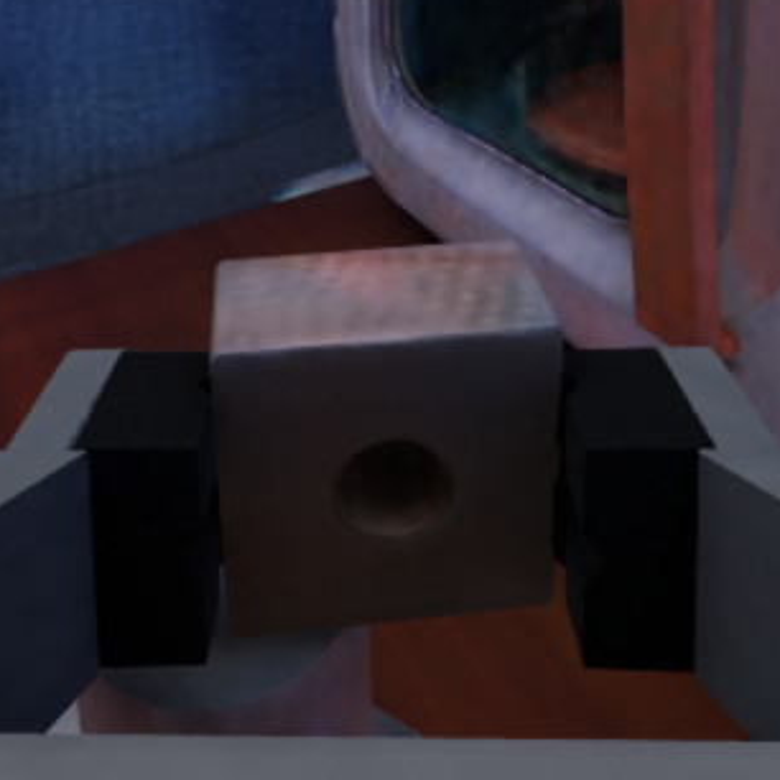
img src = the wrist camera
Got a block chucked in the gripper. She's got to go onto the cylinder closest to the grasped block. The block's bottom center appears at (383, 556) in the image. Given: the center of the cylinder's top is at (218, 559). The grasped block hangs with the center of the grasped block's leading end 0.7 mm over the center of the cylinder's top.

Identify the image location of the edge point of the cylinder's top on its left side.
(65, 574)
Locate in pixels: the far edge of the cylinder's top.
(223, 447)
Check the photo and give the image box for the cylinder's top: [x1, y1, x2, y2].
[64, 447, 367, 711]
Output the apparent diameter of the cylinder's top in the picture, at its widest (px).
315
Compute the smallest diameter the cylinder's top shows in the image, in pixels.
253
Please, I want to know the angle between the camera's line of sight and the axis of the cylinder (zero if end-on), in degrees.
44
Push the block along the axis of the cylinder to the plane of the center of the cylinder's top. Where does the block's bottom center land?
(383, 562)
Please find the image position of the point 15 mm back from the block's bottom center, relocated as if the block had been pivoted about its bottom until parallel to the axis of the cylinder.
(380, 424)
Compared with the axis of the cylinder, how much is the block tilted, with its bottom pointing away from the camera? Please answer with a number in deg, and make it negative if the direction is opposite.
0
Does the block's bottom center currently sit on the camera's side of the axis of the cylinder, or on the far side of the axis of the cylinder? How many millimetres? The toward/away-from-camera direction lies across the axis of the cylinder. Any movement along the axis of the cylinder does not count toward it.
2.2 mm to the camera's side
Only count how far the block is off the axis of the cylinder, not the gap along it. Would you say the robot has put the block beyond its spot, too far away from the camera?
No
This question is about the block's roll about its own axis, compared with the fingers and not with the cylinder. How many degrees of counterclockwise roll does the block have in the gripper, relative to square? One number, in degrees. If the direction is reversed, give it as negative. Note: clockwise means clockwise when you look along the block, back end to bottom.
7
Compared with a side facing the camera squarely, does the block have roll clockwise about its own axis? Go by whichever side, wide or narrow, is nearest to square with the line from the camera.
No
